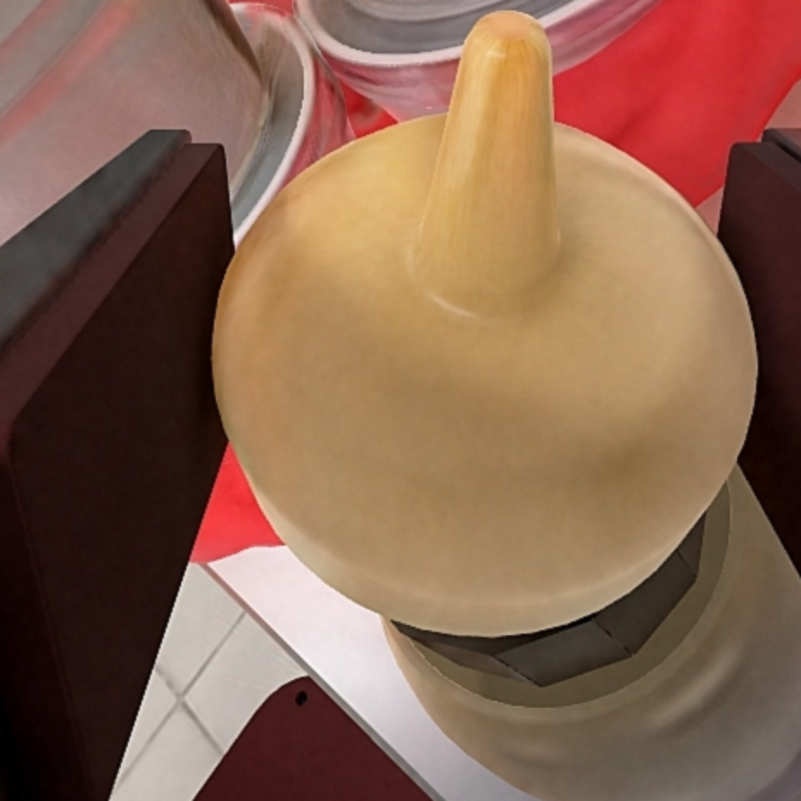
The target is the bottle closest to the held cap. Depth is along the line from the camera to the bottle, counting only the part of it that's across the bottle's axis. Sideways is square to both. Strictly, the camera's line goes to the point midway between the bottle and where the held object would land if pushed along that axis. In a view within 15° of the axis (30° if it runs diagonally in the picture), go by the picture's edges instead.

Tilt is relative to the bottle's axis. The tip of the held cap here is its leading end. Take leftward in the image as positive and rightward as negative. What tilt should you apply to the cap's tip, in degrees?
-18°
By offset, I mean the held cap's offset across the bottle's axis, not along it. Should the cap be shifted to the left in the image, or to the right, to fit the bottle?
It should be shifted to the left.
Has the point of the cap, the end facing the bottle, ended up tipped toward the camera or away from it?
Away from it
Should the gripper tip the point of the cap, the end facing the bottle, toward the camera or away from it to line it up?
Toward the camera
